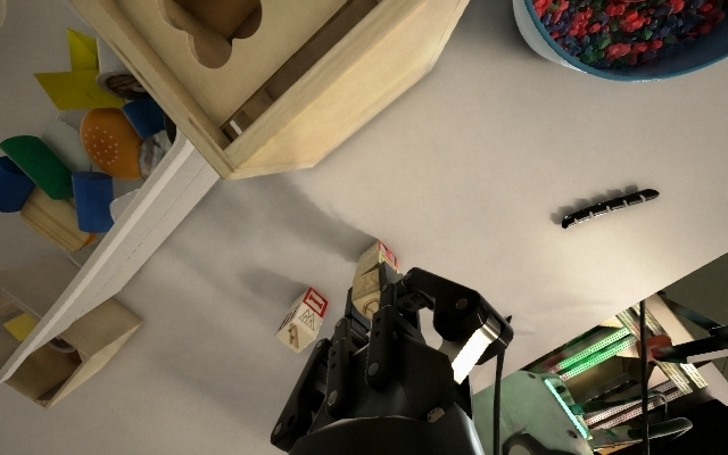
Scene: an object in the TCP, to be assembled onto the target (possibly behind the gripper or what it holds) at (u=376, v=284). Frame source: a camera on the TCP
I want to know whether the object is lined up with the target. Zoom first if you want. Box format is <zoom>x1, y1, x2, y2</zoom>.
<zoom>300, 230, 420, 350</zoom>
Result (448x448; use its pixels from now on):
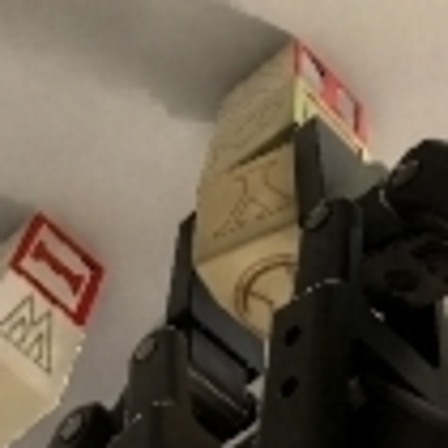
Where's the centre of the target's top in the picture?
(284,201)
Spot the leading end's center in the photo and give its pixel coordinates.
(285,205)
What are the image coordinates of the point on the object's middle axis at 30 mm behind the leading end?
(291,289)
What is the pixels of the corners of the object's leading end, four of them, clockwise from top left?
(197,182), (315,129), (371,227), (257,276)
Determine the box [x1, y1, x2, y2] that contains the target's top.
[193, 119, 377, 279]
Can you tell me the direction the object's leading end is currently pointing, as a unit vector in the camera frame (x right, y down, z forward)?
[0.01, -0.34, 0.94]
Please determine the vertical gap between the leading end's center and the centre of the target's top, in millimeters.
2 mm
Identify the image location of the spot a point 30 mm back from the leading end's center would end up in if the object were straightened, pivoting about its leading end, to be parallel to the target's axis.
(280,282)
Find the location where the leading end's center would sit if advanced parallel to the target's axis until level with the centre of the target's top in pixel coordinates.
(285,200)
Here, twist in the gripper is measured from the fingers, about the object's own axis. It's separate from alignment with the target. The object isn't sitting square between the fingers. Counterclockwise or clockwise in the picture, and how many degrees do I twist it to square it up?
Counterclockwise, 15.8°
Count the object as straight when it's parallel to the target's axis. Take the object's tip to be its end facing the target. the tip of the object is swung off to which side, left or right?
left
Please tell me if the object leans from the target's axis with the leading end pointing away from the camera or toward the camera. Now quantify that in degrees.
Toward, 3.0 degrees
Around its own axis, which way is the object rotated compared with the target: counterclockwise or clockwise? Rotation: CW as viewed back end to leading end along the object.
Clockwise
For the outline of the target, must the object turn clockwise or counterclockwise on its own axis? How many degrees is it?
Counterclockwise, 14.2 degrees
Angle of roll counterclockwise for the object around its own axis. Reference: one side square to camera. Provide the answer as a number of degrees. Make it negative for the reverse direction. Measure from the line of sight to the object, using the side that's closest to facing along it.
23.3
